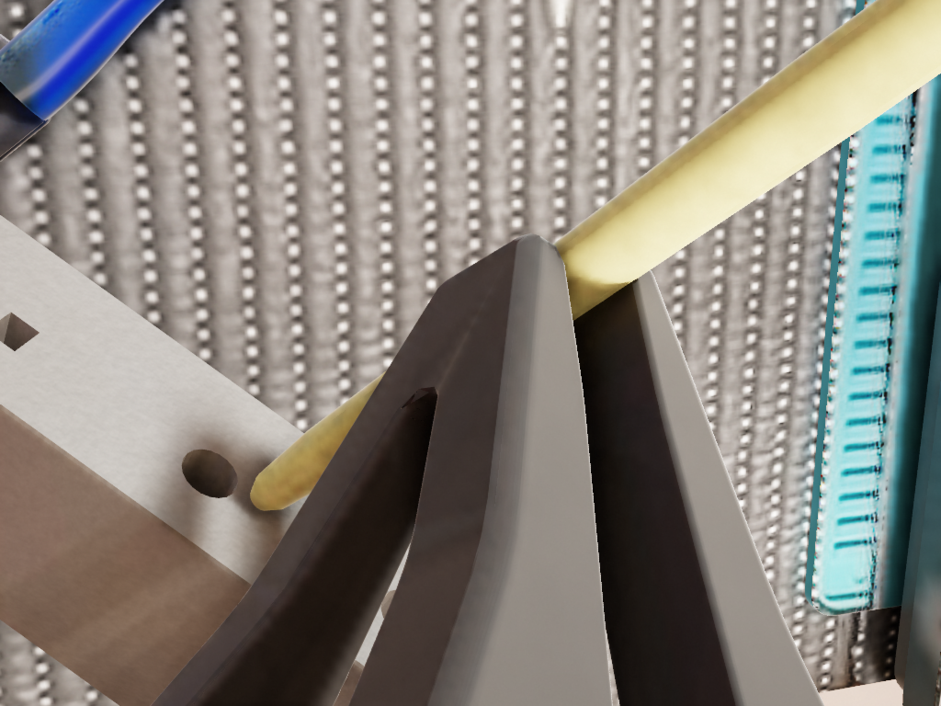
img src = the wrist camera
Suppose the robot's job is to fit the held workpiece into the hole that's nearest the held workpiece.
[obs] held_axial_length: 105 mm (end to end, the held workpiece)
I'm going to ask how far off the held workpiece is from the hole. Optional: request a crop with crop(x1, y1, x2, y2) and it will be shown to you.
crop(120, 350, 400, 630)
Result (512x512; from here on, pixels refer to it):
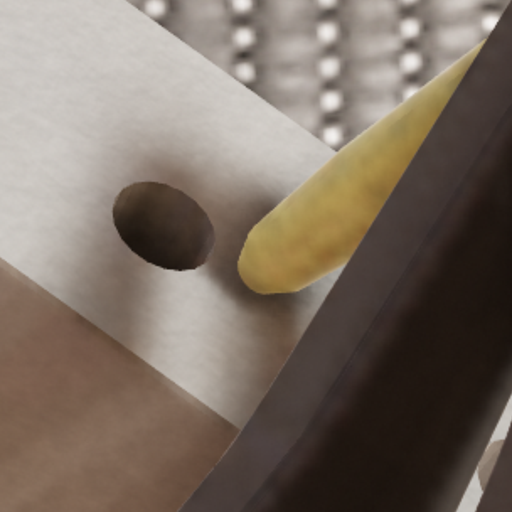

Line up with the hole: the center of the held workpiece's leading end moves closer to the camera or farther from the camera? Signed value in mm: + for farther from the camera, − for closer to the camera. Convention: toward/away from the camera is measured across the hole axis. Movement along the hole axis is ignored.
1.2

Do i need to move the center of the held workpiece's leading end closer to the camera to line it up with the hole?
No

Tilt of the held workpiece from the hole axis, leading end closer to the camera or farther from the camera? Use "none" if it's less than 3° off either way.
Farther

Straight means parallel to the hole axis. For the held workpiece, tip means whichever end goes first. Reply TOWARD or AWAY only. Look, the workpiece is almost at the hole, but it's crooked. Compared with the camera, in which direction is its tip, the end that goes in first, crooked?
AWAY

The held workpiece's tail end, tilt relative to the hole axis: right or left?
Right

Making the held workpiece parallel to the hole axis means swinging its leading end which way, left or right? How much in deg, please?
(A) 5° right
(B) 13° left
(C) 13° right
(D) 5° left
C
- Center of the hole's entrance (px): [164, 225]
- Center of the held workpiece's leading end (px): [257, 272]
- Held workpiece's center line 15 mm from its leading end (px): [368, 192]
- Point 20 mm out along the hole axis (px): [256, 46]
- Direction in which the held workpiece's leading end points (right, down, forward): [-0.59, 0.42, 0.69]
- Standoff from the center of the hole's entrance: 1.6 mm
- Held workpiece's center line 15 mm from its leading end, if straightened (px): [332, 144]
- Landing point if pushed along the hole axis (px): [250, 285]
